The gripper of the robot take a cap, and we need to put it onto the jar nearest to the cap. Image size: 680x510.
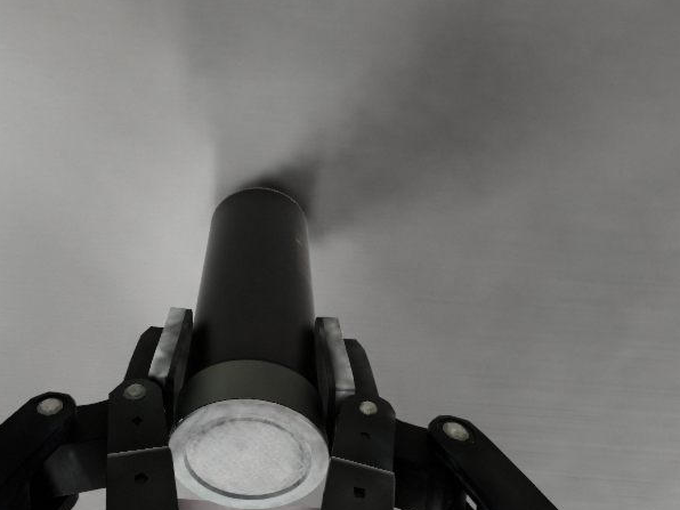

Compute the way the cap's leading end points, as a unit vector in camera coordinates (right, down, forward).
[0.05, -0.45, 0.89]

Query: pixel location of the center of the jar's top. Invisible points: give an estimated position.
(251, 409)

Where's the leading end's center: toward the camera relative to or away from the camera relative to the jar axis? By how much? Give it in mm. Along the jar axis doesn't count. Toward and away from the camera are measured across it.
toward, 3 mm

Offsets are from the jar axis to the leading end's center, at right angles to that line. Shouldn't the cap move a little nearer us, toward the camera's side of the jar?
No

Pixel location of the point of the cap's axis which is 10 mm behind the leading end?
(248, 449)

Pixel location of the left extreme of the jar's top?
(178, 405)

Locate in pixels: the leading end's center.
(249, 415)

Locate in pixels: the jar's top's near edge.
(253, 356)

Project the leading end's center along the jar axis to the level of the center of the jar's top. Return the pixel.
(250, 401)

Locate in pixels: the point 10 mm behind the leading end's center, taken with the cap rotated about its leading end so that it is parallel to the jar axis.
(248, 449)

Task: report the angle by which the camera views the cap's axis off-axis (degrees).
51.1 deg
